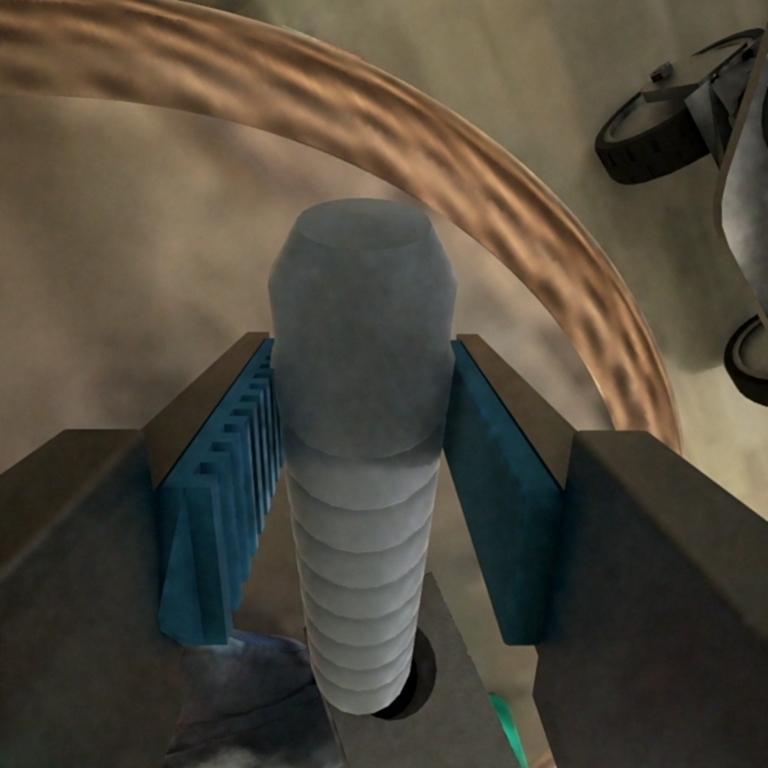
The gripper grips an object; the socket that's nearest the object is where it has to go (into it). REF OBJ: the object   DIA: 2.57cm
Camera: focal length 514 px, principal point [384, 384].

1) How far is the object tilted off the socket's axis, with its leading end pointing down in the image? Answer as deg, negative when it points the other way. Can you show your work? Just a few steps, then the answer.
Leading end at [361, 661]
50 mm back along its center line: [361, 553]
If it were straight, that would be at [380, 635]
The difference has a component of 83.8 px up in the image
At about 5.5 px/mm, that's 83.8 / 5.5 = 15.2 mm
Its tail end leans asin(15.2 / 50) = 18° that way, so its leading end points down in the image
=> +18
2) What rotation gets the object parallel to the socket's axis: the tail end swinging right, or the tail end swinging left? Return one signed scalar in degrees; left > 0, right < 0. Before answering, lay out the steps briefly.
Leading end at [361, 661]
50 mm back along its center line: [361, 553]
If it were straight, that would be at [380, 635]
The difference has a component of 18.5 px left
At about 5.17 px/mm, that's 18.5 / 5.17 = 3.6 mm
Its tail end leans asin(3.6 / 50) = 4° that way, so its leading end points right
=> -4
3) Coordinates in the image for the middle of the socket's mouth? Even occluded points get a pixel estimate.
[391, 666]
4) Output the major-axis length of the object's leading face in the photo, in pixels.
101 px
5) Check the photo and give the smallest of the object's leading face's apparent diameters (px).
95 px
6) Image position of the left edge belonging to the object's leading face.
[313, 662]
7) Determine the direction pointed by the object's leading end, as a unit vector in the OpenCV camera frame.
[-0.03, 0.78, 0.63]
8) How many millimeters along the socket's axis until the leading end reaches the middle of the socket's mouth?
Unclear when looking along the axis: roughly 8 to 27 mm. A look from the side would help.
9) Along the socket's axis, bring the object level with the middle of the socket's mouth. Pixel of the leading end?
[356, 668]
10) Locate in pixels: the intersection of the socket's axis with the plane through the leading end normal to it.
[400, 659]
